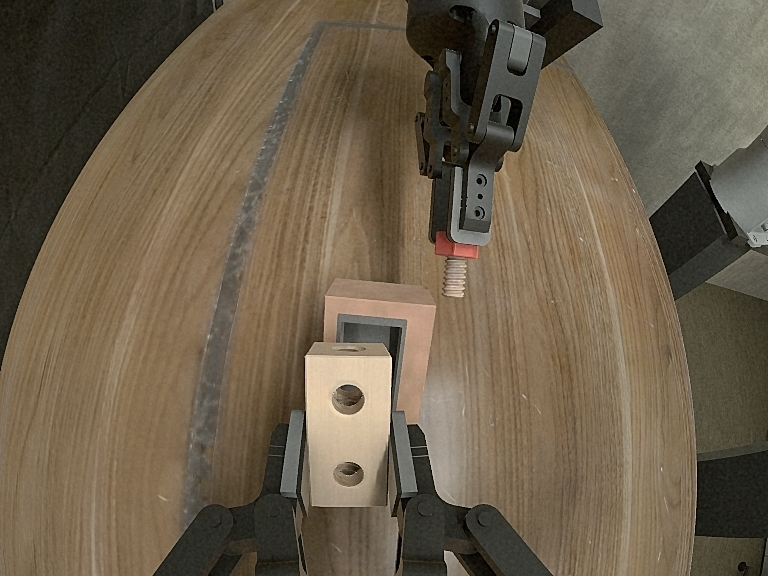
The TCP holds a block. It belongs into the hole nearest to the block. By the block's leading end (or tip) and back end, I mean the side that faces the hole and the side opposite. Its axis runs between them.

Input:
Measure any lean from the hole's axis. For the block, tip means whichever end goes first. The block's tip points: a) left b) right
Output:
a
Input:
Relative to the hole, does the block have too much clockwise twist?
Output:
No.
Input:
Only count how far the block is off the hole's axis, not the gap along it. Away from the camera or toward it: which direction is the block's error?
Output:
Toward the camera.
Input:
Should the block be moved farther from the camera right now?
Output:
Yes
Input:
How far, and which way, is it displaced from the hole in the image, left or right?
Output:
7 mm left
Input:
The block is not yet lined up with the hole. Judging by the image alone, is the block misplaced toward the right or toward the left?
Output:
Toward the left
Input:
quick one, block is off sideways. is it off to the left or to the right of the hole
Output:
to the left
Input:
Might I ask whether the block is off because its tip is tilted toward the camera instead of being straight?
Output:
No
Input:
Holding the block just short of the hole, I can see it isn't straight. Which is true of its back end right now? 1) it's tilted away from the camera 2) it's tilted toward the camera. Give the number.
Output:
2
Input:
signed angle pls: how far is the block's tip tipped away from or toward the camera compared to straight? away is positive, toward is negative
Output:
+14°
